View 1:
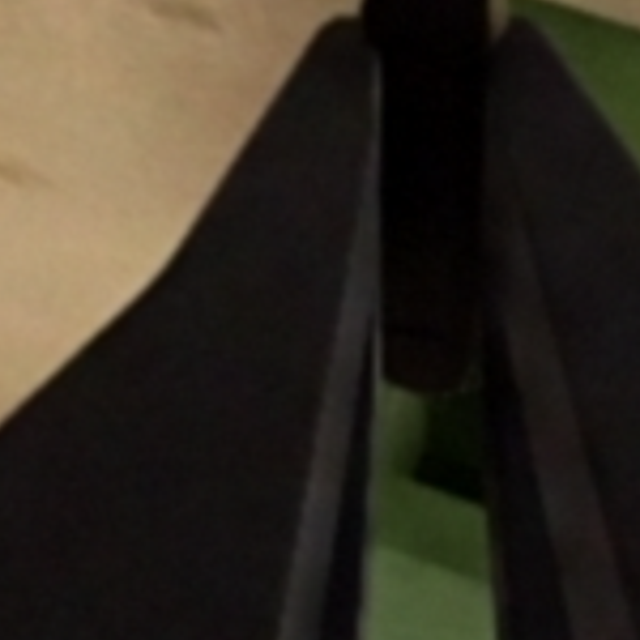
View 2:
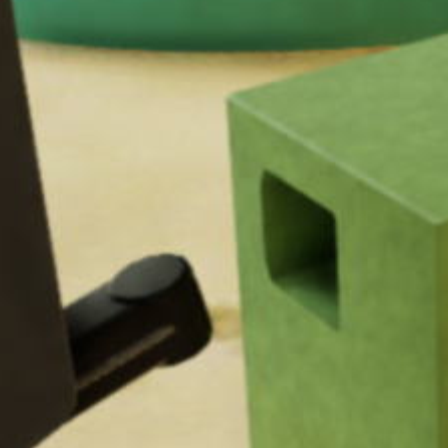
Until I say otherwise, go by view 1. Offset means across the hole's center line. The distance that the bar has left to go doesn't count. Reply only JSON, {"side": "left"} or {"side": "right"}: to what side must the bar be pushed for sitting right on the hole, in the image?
{"side": "right"}

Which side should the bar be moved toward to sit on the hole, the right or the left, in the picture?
right

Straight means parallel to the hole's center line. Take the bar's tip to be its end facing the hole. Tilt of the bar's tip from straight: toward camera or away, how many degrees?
Toward, 12°

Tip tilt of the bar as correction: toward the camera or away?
As correction, the tip should be tilted 12° away from the camera.

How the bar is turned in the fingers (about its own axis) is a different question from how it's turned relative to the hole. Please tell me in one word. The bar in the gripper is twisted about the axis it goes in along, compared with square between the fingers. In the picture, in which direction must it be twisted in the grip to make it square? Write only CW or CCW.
CCW

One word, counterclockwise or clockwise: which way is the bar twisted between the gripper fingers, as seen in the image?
clockwise

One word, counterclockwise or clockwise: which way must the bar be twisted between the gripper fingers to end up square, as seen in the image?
counterclockwise

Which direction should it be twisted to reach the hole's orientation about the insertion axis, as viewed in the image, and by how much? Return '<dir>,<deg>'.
clockwise,6

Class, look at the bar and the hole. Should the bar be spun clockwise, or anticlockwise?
clockwise

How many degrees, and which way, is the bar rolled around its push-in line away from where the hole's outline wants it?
6° counterclockwise.
